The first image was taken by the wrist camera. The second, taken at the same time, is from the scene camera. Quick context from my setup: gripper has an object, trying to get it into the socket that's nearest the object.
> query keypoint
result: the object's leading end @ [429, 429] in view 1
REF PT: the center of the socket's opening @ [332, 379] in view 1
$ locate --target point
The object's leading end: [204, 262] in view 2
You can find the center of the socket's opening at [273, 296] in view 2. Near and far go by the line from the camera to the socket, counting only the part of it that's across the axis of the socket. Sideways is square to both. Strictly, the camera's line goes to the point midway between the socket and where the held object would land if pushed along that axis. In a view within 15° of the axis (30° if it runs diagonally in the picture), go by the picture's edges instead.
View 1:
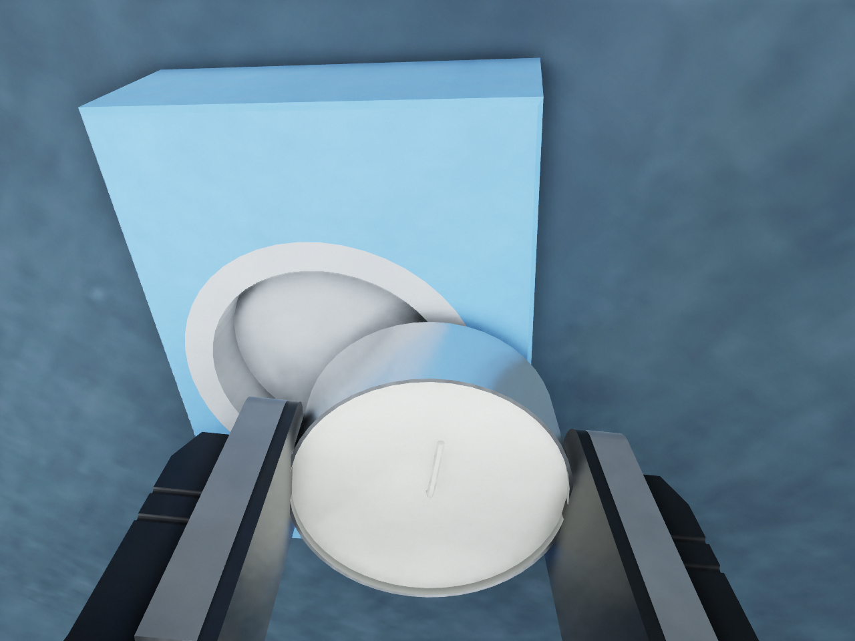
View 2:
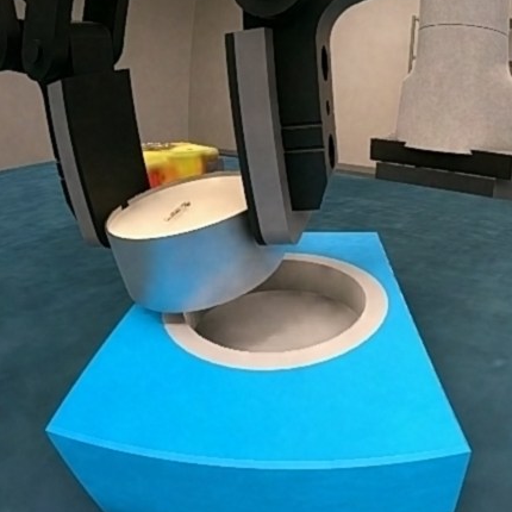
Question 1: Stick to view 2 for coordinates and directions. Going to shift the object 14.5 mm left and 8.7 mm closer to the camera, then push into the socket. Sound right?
No. That move goes the wrong way. Swing the object's rear end 9 degrees right and 4 degrees farther from the camera, pivoting on its leading end. Shift the object 14.5 mm right and 8.7 mm closer to the camera. Then guide it straight in.
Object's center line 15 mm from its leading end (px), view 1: [428, 499]
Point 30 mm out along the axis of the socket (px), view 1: [269, 535]
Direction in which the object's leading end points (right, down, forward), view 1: [0.01, -0.46, 0.89]
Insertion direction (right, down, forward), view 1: [0.13, -0.55, 0.82]
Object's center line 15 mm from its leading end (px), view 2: [187, 198]
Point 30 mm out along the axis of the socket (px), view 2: [267, 153]
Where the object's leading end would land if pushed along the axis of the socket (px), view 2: [207, 284]
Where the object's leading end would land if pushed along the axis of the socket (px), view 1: [434, 405]
